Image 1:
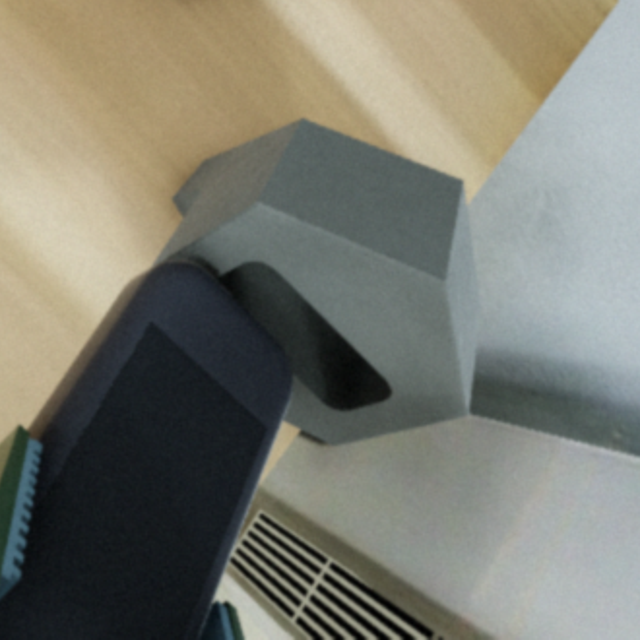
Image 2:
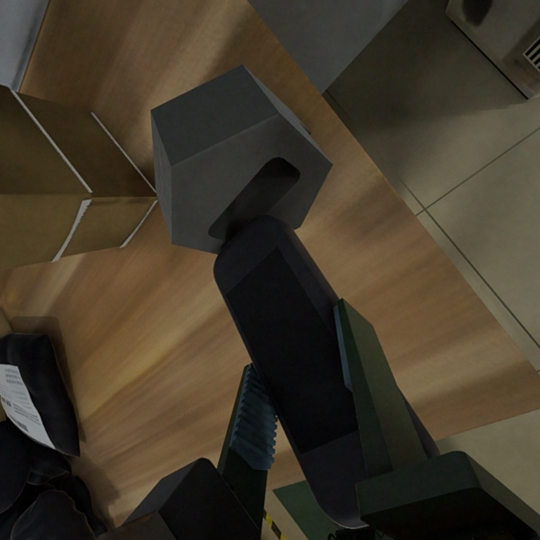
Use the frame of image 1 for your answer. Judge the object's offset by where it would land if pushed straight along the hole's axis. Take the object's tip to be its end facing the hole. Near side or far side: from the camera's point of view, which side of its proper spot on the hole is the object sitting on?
Near side
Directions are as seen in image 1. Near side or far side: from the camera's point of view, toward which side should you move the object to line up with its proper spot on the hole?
Far side
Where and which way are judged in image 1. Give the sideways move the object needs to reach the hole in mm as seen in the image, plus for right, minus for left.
+26 mm
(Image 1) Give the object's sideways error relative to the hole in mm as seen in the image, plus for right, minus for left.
-26 mm
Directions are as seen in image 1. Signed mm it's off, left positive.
26 mm
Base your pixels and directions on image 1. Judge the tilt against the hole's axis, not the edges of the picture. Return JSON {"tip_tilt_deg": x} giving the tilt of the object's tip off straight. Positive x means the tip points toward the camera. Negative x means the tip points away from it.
{"tip_tilt_deg": 4}
